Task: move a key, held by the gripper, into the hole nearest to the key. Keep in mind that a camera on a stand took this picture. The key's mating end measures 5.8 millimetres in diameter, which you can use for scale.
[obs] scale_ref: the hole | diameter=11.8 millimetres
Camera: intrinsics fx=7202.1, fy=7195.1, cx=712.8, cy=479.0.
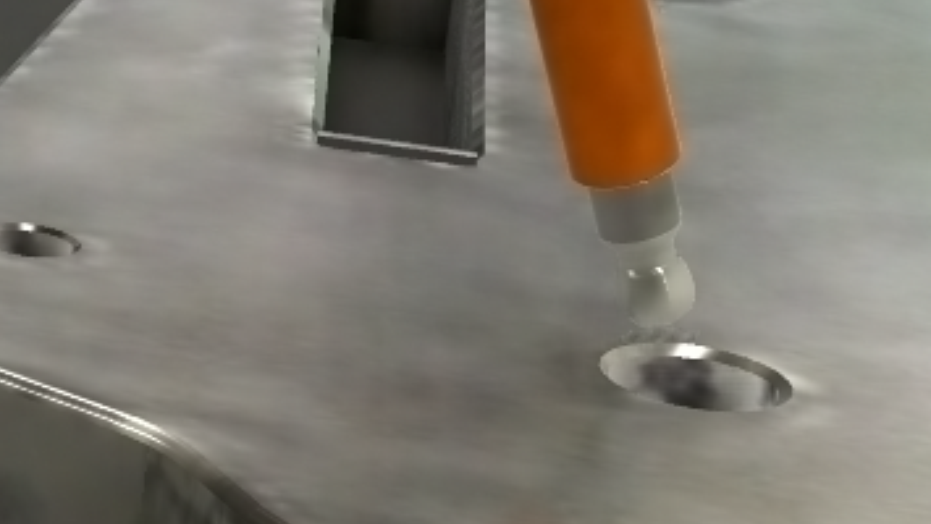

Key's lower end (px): x=660, y=315
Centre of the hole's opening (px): x=696, y=377
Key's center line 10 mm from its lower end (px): x=630, y=182
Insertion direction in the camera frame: [-0.15, 0.93, 0.33]
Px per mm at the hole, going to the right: 14.9
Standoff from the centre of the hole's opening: 2.9 mm
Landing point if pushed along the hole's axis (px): x=654, y=355
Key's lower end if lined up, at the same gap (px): x=702, y=336
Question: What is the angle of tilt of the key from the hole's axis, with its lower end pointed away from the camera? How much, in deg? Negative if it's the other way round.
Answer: +7.9
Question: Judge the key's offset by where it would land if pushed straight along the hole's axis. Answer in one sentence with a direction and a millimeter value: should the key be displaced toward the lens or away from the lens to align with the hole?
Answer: It should be displaced 3.1 mm toward the lens.
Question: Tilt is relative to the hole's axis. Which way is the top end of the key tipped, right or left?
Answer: It's tipped left.
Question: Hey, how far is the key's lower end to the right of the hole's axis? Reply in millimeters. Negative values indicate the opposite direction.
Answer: -3.0
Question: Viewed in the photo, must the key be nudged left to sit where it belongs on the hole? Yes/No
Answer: No
